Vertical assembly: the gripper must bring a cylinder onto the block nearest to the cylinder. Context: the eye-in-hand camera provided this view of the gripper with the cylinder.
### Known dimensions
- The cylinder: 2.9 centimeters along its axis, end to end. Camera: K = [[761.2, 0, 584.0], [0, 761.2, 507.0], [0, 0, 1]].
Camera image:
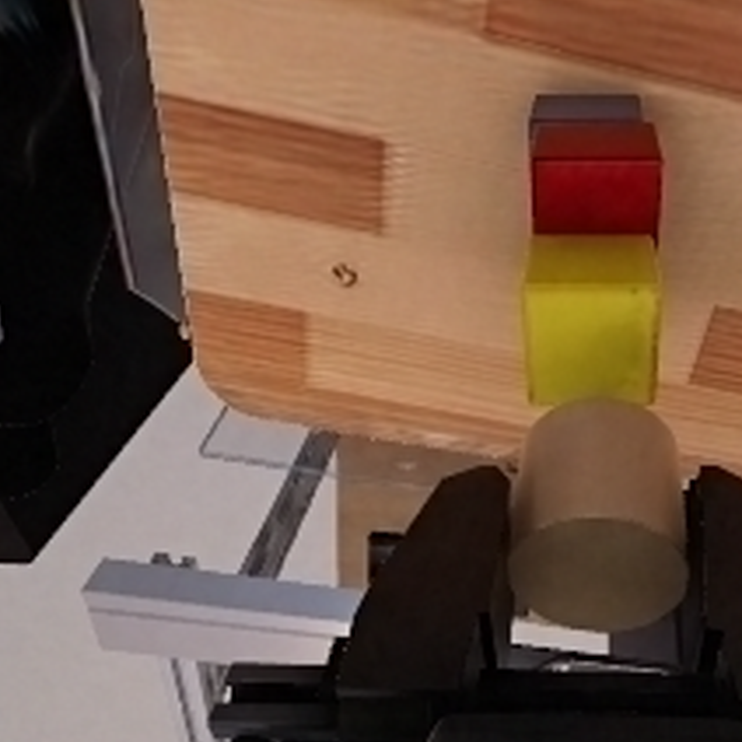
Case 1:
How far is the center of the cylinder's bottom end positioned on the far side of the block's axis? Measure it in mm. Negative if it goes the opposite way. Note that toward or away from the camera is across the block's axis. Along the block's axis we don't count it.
+4.0
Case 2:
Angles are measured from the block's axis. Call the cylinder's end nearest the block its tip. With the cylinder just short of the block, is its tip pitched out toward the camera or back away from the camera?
Out toward the camera
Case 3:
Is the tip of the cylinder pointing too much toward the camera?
Yes
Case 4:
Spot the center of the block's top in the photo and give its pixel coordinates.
[590, 352]
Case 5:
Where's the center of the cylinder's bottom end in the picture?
[600, 458]
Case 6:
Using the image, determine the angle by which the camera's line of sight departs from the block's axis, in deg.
29 degrees
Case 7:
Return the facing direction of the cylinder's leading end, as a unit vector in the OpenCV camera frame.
[0.03, -0.71, 0.71]
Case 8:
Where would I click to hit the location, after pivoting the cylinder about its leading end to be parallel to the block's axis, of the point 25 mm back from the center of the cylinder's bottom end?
[599, 553]
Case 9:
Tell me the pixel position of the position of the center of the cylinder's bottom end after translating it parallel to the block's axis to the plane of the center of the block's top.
[600, 368]
